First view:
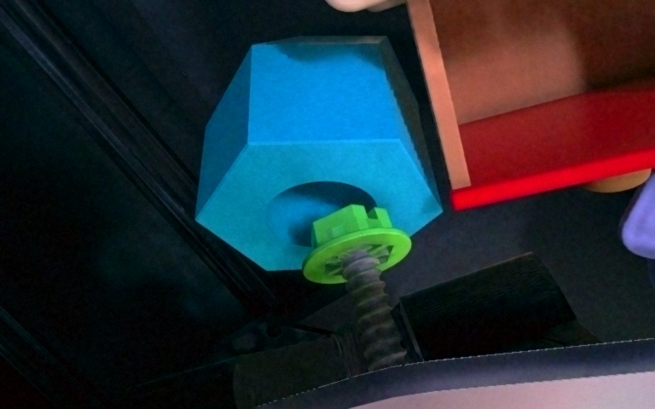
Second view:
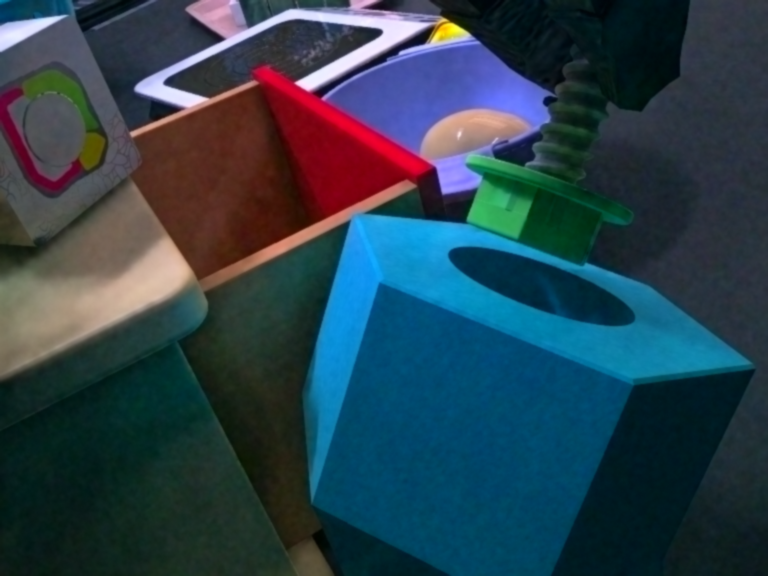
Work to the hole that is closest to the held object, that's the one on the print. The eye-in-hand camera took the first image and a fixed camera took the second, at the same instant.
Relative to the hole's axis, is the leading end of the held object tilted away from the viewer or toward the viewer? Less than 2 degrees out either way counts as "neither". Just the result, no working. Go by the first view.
Toward
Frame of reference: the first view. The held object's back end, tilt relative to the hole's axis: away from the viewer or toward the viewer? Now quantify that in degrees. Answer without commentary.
7 degrees away
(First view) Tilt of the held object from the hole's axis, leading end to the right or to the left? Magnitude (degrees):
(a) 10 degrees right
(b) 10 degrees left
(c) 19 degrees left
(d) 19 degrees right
b
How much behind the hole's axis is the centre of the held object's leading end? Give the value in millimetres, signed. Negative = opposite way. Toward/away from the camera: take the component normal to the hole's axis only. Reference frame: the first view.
-1.3
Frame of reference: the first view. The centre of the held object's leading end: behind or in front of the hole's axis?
In front
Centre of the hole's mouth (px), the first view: [321, 217]
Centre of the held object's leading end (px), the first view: [347, 224]
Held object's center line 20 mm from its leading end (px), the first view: [364, 282]
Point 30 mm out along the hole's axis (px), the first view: [327, 302]
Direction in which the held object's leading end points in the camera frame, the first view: [-0.24, -0.84, 0.48]
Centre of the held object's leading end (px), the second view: [525, 245]
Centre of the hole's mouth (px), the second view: [540, 282]
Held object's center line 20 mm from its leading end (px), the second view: [563, 150]
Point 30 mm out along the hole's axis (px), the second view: [597, 131]
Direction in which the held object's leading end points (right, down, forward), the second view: [-0.35, 0.93, 0.11]
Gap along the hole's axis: 4.7 mm
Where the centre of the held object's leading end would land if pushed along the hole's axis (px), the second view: [517, 267]
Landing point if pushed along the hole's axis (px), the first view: [345, 212]
